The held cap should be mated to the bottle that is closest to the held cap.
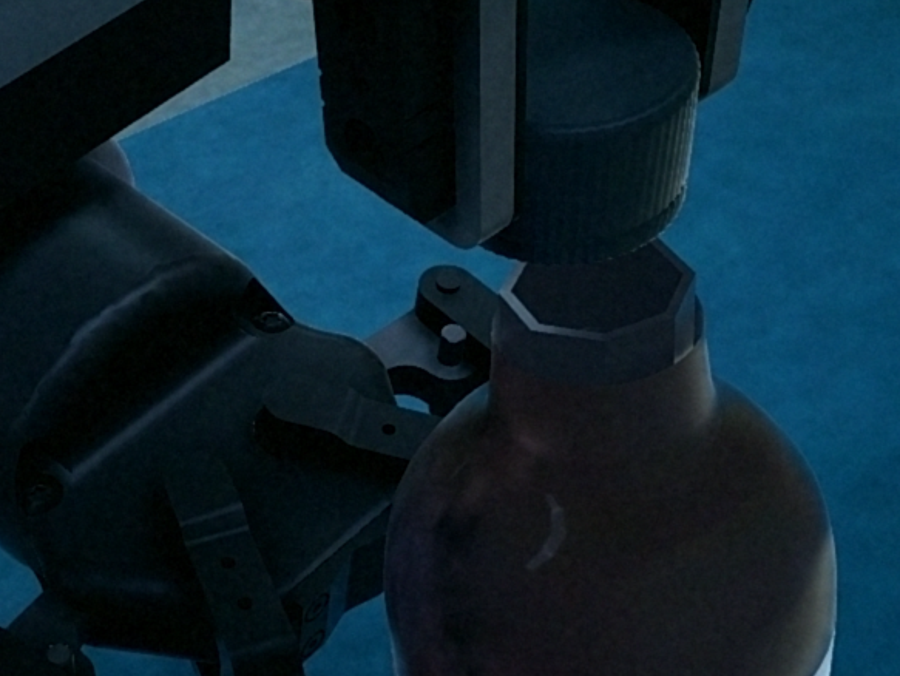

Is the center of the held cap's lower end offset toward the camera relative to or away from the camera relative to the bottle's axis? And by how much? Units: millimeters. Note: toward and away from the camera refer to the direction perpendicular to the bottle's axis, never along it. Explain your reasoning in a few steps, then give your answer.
Leading end at (559, 186), bottle at (595, 282)
Gap along the axis ≈ 14.6 mm
Pushed straight on, it lands at (563, 283)
Its miss has a component of 2.0 px away from the camera
Scale that way ≈ 4.61 px/mm
Offset = 2.0 / 4.61 = 0.4 mm
Answer: Away, 0.4 mm

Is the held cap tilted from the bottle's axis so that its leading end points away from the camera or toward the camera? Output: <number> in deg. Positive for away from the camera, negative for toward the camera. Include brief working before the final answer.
Leading end at (559, 186)
10 mm back along its center line: (564, 119)
If it were straight, that would be at (556, 115)
The difference has a component of 4.4 px toward the camera
At about 4.4 px/mm, that's 4.4 / 4.4 = 1.0 mm
Its top leans asin(1.0 / 10) = 6° that way, so its leading end points away from the camera
Answer: +6

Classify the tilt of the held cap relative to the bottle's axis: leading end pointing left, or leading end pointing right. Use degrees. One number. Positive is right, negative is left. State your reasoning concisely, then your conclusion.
Leading end at (559, 186)
10 mm back along its center line: (564, 119)
If it were straight, that would be at (556, 115)
The difference has a component of 7.6 px right
At about 8.66 px/mm, that's 7.6 / 8.66 = 0.9 mm
Its top leans asin(0.9 / 10) = 5° that way, so its leading end points left
Answer: -5

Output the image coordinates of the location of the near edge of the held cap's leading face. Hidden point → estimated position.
(559, 267)

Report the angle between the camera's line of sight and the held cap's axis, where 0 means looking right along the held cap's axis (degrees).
51°
